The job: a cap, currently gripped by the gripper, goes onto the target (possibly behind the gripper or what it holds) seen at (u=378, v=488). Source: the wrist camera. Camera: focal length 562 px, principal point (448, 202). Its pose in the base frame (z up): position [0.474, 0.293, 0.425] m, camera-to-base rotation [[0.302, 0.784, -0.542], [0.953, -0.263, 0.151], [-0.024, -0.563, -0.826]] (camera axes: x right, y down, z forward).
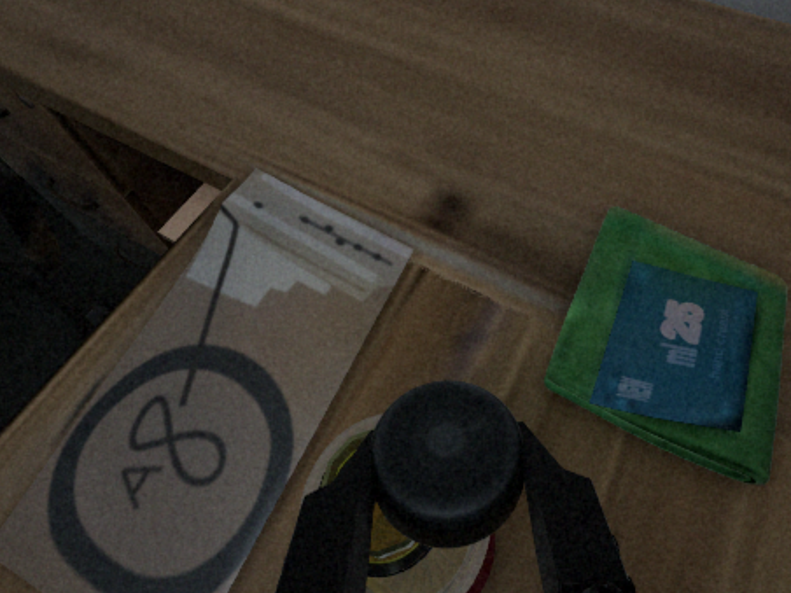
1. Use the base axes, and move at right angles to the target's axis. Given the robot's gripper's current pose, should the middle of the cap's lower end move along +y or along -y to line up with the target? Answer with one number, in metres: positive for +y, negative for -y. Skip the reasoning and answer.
-0.0214
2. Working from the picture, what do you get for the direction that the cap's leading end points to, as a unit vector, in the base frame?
[0.32, -0.08, -0.94]
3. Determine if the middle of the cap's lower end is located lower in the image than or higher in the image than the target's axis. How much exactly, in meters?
0.0021 m higher
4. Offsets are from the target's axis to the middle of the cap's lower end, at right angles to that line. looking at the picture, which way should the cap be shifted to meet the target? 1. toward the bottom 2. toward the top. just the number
1
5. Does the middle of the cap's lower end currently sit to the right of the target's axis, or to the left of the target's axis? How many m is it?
0.0217 m right
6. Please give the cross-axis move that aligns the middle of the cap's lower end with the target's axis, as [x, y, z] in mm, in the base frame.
[-4.6, -21.4, 0.0]
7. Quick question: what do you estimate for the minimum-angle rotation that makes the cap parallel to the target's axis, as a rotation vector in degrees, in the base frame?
[5, 19, 0]
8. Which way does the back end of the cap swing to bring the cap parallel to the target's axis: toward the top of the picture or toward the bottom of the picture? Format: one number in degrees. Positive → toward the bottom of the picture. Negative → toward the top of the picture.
19
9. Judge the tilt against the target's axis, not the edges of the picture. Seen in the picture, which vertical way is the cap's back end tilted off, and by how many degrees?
Up, 19°
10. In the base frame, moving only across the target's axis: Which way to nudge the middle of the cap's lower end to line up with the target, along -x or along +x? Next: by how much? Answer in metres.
0.0046 m -x
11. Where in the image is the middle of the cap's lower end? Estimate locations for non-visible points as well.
(448, 467)
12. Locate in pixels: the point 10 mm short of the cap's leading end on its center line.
(446, 446)
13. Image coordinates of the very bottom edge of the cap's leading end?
(446, 549)
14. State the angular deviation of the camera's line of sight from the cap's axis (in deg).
29
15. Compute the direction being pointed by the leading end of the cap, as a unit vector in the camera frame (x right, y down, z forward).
[0.04, 0.80, 0.59]
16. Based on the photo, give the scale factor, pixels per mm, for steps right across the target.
3.3
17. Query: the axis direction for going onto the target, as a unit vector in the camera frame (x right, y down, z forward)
[0.02, 0.56, 0.83]
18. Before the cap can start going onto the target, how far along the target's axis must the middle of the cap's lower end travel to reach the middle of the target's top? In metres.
Unclear from nearly end-on: probably 0.0160 to 0.0360 m. A side view would settle it.
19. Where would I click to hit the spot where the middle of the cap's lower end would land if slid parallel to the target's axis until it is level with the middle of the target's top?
(449, 480)
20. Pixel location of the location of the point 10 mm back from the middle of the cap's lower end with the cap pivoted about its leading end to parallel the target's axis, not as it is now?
(447, 460)
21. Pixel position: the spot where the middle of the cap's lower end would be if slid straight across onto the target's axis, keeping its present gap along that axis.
(367, 476)
